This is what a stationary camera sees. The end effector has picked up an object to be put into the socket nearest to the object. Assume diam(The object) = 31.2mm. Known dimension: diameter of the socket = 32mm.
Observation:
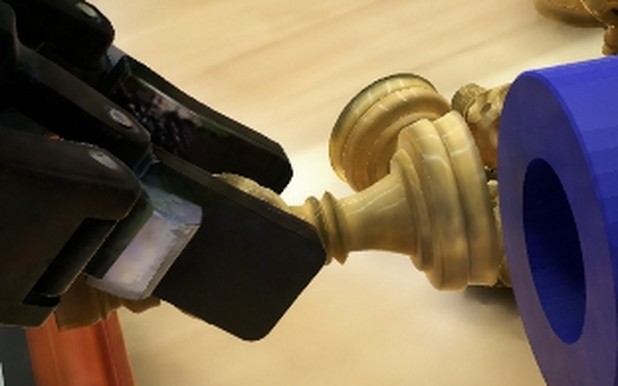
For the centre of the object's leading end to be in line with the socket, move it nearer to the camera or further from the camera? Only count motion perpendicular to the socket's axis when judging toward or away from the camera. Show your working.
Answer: Leading end at (472, 198), socket at (553, 251)
Gap along the axis ≈ 8.8 mm
Pushed straight in, it lands at (520, 189)
Its miss has a component of 20.5 px further from the camera
Scale that way ≈ 1.63 px/mm
Offset = 20.5 / 1.63 = 12.6 mm
So: Nearer

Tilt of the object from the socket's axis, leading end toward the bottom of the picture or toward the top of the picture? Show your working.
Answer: Leading end at (472, 198)
50 mm back along its center line: (192, 261)
If it were straight, that would be at (191, 249)
The difference has a component of 11.7 px toward the bottom of the picture
At about 5.85 px/mm, that's 11.7 / 5.85 = 2.0 mm
Its tail end leans asin(2.0 / 50) = 2° that way, so its leading end points toward the top of the picture
So: Up

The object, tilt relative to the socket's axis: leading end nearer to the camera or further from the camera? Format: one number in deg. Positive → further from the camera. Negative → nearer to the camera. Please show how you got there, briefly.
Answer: If it were straight, the object would be seen about 75° from end-on
It's seen about 79° from end-on
Its tail end leans 79 - 75 = 4° further from the camera, so its leading end points nearer to the camera
So: -4

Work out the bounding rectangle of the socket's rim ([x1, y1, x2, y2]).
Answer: [522, 157, 586, 344]

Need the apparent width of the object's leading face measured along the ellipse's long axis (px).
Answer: 179

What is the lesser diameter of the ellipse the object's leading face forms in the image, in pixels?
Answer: 36

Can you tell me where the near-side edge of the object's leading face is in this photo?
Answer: (490, 193)

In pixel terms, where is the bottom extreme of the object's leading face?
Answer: (492, 286)

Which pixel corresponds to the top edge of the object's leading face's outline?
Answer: (452, 110)

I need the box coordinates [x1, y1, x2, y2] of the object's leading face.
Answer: [446, 110, 499, 285]

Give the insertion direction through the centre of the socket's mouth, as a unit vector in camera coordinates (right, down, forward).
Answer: [0.97, -0.18, 0.15]

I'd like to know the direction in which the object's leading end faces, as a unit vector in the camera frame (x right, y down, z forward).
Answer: [0.97, -0.22, 0.09]
